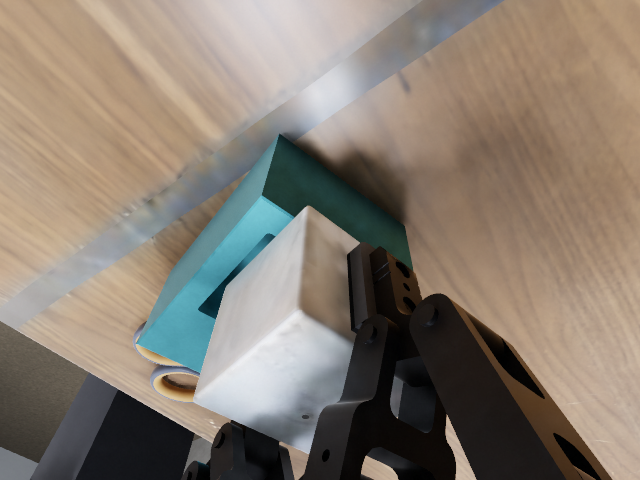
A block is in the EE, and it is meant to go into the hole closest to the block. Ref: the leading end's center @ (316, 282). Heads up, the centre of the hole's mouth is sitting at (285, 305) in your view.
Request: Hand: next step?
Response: Roll the block 2° anticlockwise, as seen from its back end. Move the block 11.9 mm to the left and 18.6 mm away from the viewer. Then push it straight in.
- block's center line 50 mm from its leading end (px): (312, 390)
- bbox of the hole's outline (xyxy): [196, 231, 378, 362]
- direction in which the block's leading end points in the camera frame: [0.02, -0.59, 0.81]
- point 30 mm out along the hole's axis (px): (277, 363)
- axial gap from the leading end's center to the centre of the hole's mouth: 2.6 mm
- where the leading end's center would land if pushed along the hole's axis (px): (316, 278)
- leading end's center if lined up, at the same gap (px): (284, 310)
